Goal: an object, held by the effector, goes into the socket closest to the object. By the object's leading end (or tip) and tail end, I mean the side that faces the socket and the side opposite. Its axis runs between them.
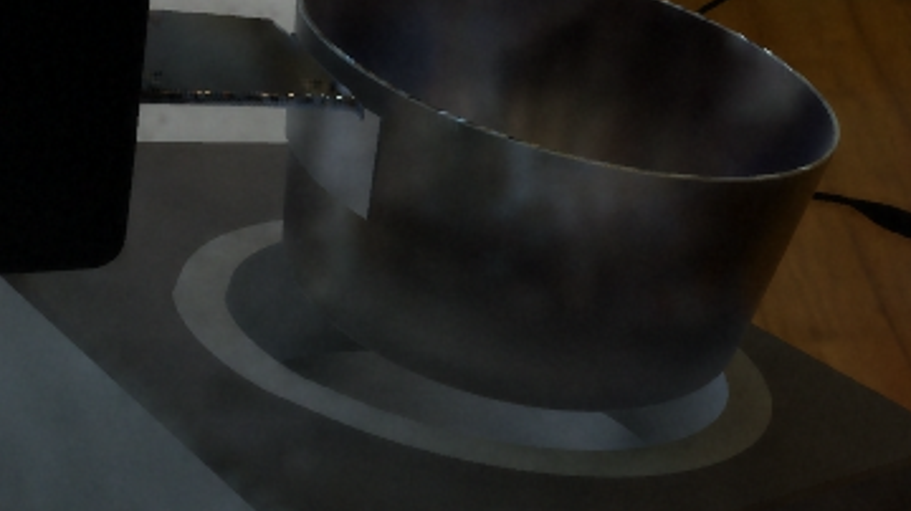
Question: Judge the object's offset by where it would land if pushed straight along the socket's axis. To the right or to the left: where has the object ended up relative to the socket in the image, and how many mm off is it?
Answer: To the right, 2.2 mm
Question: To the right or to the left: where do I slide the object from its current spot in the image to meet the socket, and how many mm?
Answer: To the left, 2.2 mm
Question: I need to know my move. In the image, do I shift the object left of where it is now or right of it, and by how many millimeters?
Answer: Left of it, 2.2 mm
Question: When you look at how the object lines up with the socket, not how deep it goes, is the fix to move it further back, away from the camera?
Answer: No
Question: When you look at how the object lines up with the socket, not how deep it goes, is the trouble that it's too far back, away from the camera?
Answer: Yes
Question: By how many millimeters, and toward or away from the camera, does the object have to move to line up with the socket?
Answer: 2.8 mm toward the camera.
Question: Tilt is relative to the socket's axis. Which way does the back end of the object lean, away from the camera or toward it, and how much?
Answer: Toward the camera, 9 degrees.
